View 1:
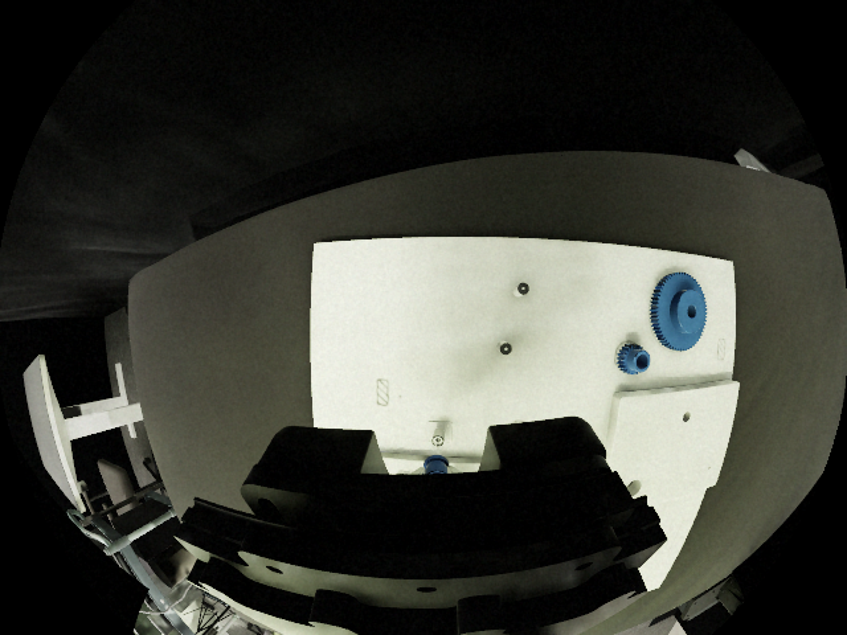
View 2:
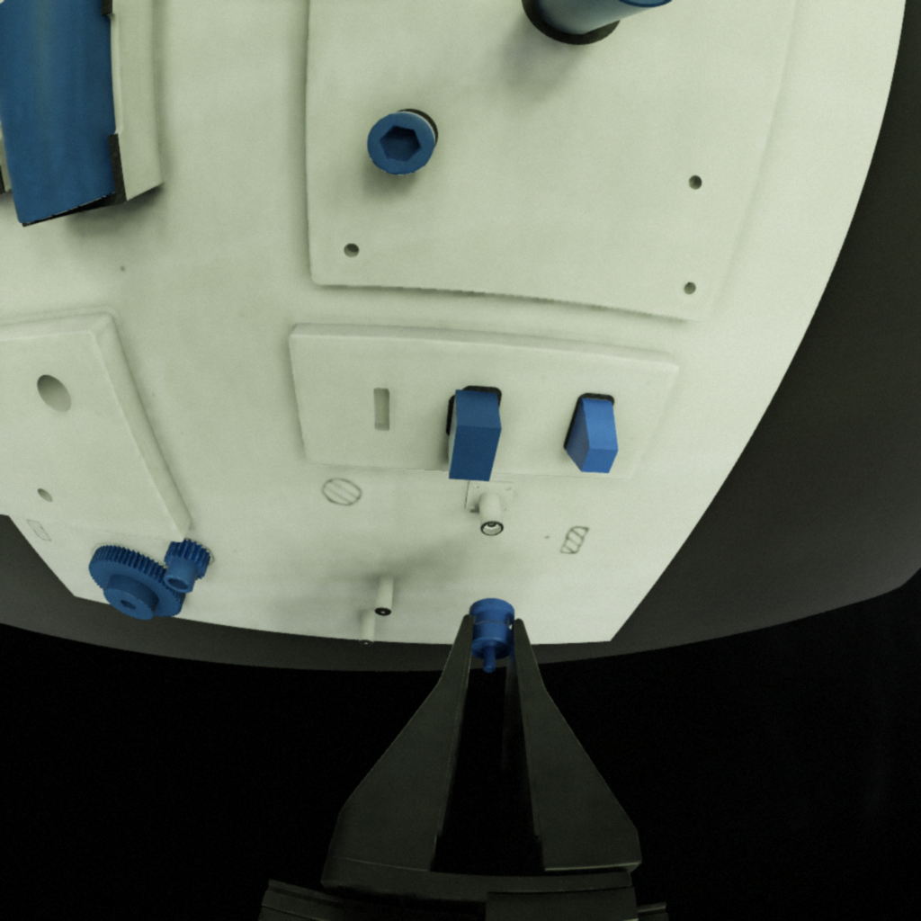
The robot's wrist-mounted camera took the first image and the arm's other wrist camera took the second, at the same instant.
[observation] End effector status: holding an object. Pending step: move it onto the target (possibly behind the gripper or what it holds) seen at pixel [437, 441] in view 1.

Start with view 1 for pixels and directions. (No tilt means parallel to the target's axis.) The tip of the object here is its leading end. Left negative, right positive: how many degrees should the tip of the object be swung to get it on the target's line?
8°
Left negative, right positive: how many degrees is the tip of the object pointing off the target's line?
-8°
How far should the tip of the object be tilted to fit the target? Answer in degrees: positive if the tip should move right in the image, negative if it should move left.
+8°
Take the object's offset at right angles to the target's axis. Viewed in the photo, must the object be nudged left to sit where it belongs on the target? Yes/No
Yes
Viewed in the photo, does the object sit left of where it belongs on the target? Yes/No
No
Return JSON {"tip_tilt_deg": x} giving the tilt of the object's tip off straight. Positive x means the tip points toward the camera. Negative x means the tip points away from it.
{"tip_tilt_deg": 7}
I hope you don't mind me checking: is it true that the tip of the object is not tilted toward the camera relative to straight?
No
